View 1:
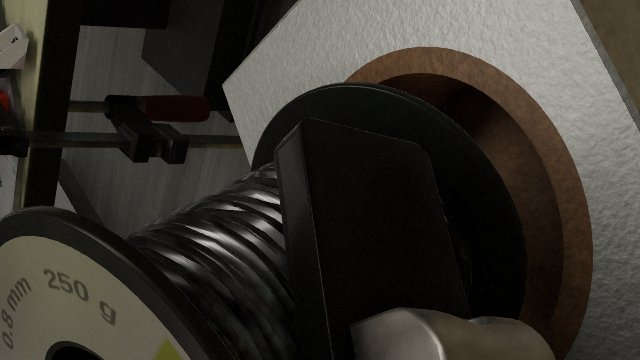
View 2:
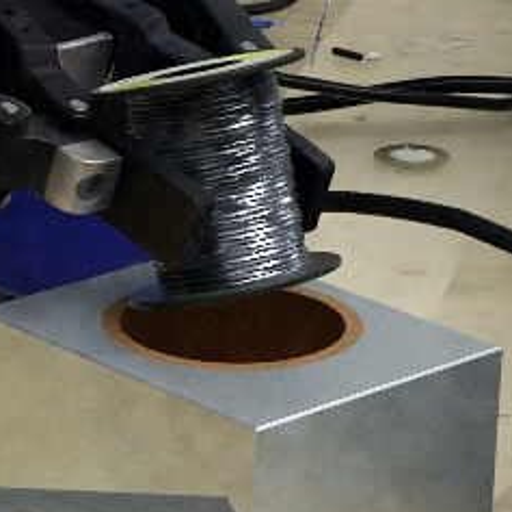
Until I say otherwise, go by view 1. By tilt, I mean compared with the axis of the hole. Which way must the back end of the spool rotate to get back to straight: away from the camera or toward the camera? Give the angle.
Away from the camera, 5.0°
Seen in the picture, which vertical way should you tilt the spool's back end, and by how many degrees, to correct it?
Up, 16.2°
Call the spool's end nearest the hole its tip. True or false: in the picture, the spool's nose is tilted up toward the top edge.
True
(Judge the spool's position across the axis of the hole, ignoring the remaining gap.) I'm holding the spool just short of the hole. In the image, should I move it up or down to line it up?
down
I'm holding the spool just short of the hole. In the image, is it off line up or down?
up
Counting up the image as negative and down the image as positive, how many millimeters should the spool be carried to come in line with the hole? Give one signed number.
+0.8 mm
